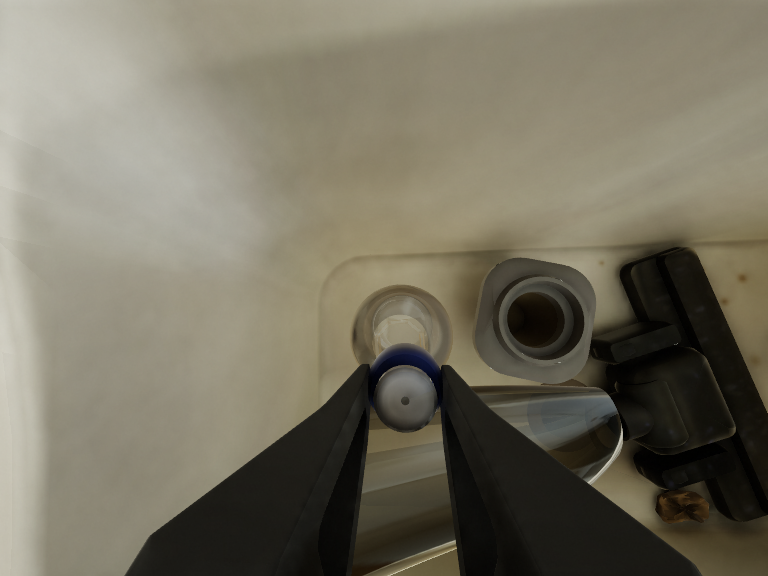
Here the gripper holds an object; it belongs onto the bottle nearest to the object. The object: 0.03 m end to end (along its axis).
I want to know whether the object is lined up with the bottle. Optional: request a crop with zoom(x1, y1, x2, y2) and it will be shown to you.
zoom(310, 280, 490, 460)
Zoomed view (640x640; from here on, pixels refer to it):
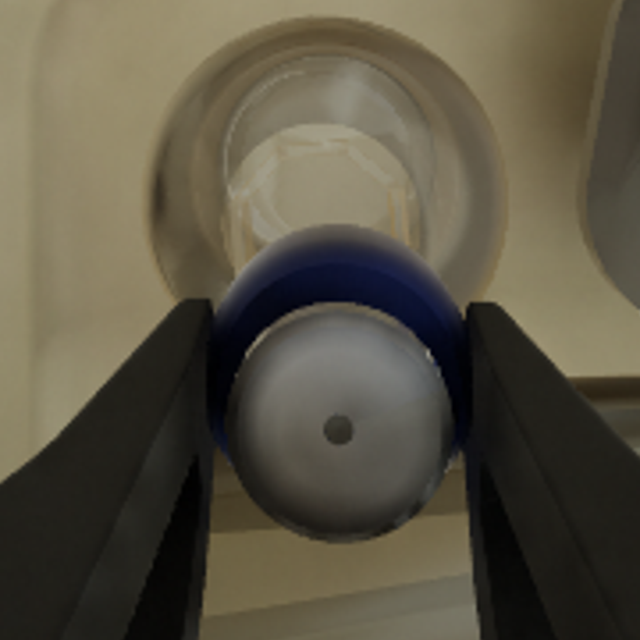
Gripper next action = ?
Shift the object 2.0 mm left and 11.6 mm up in the image. Then guide it straight on.
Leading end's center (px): [338, 348]
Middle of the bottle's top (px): [320, 233]
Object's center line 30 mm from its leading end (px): [338, 429]
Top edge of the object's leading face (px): [337, 223]
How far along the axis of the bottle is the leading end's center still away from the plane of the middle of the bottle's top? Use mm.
Hard to tell from nearly end-on: roughly 0 to 10 mm. A look from the side would settle it.
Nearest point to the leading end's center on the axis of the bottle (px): [319, 237]
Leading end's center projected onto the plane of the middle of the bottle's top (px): [338, 339]
